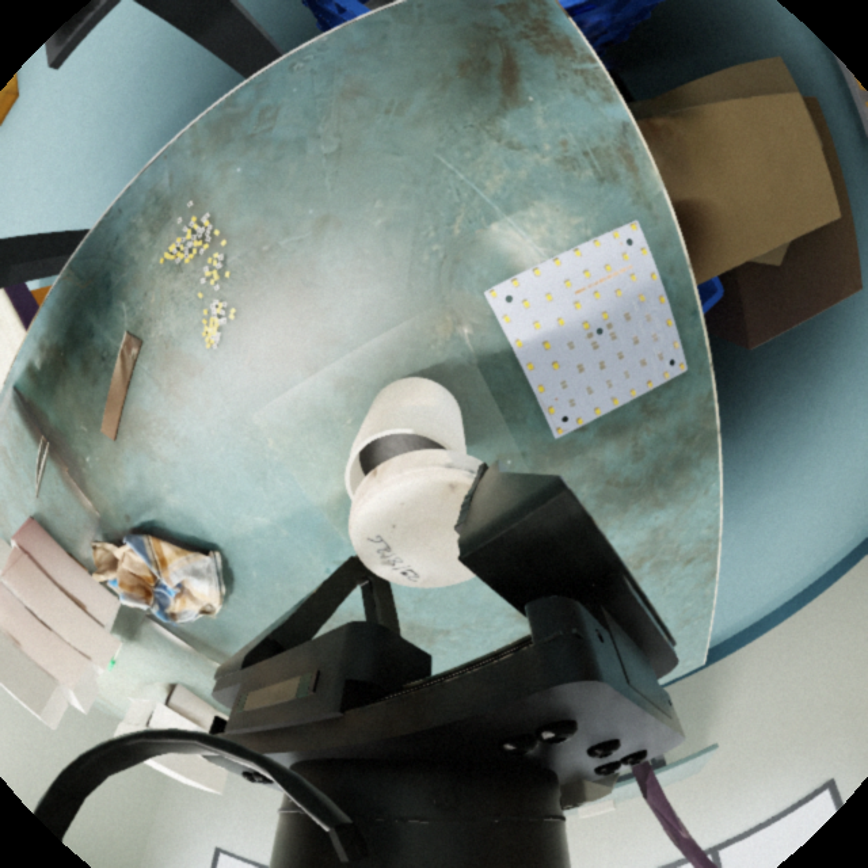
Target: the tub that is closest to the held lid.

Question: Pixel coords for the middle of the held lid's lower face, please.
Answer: (430,513)
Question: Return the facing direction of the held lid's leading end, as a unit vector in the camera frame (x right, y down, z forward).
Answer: [-0.08, -0.51, 0.85]
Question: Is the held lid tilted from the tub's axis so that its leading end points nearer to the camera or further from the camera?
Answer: nearer
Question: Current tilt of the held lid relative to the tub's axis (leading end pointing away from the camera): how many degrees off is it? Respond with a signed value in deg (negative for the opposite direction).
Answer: -5
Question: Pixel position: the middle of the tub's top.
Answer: (405,484)
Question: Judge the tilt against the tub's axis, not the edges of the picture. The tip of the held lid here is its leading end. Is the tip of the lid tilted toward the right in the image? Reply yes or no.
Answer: no
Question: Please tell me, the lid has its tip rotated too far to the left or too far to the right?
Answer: Too far to the left.
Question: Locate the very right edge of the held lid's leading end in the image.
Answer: (505,513)
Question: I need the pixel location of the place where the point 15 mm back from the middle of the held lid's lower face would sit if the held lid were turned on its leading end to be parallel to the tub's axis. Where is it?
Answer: (429,538)
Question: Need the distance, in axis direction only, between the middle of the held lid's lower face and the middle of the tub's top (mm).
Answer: 15.2 mm
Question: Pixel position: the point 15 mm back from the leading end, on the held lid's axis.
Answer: (433,540)
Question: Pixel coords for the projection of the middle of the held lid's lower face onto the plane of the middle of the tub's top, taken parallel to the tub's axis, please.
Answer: (431,491)
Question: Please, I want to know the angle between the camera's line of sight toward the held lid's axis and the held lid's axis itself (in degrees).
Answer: 43 deg
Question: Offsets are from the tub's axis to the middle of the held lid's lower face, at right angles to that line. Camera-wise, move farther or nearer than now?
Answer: Nearer
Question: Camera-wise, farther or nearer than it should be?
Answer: Farther
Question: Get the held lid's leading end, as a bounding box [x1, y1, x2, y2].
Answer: [351, 448, 506, 563]
